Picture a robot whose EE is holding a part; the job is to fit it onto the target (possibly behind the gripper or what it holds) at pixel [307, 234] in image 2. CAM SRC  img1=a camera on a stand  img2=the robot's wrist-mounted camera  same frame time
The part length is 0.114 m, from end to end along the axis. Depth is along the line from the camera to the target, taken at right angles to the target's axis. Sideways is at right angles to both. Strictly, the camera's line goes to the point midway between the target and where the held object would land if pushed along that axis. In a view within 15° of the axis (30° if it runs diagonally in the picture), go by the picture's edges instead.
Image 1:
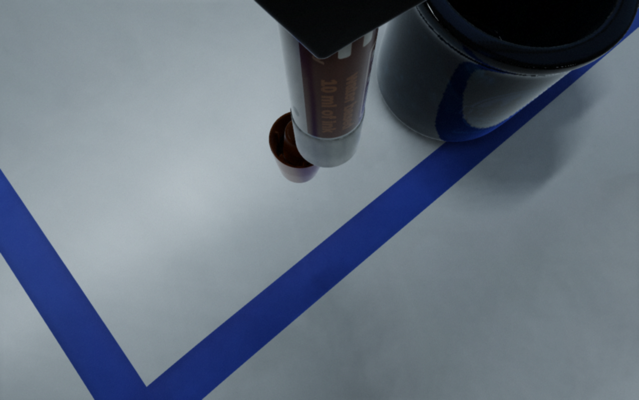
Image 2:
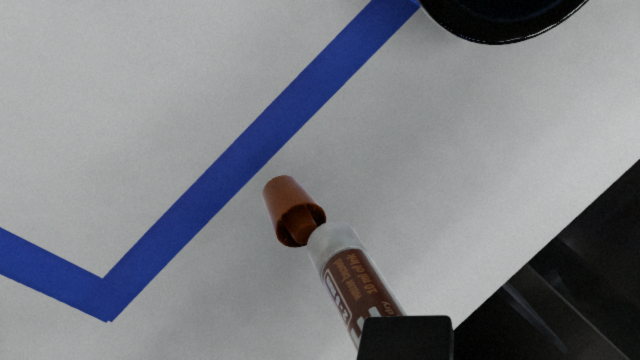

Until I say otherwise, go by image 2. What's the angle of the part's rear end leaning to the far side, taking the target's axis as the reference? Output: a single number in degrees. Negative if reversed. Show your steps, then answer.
Leading end at [331, 242]
30 mm back along its center line: [362, 297]
If it were straight, that would be at [369, 300]
The difference has a component of 6.5 px to the near side
At about 2.19 px/mm, that's 6.5 / 2.19 = 3.0 mm
Its rear end leans asin(3.0 / 30) = 6° that way, so its leading end points to the far side
So: -6
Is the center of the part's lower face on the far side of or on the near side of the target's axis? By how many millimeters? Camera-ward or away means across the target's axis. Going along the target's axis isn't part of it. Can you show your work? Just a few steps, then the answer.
Image 2: leading end at [331, 242], target at [307, 234]
Image 1: leading end at [327, 138], target at [300, 131]
Let g be the gap along the axis, d the offset away from image 2's camera, and s the offset to the right in image 2
s ≈ 5.7 mm
In image 2 it looks 6.6 mm out along the axis: 0.67 g + 0.75 d - 0.02 s = 6.6
In image 1 it looks -1.8 mm out along the axis: 0.41 g - 0.83 d + 0.37 s = -1.8
Solving: g = 3.1 mm, d = 6.2 mm
So: far side, 6.2 mm
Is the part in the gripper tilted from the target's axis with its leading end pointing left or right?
right
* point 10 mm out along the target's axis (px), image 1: [300, 115]
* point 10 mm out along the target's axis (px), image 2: [317, 252]
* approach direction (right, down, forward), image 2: [-0.36, -0.50, 0.79]
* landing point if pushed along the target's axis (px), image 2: [328, 237]
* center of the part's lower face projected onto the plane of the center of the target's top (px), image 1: [326, 142]
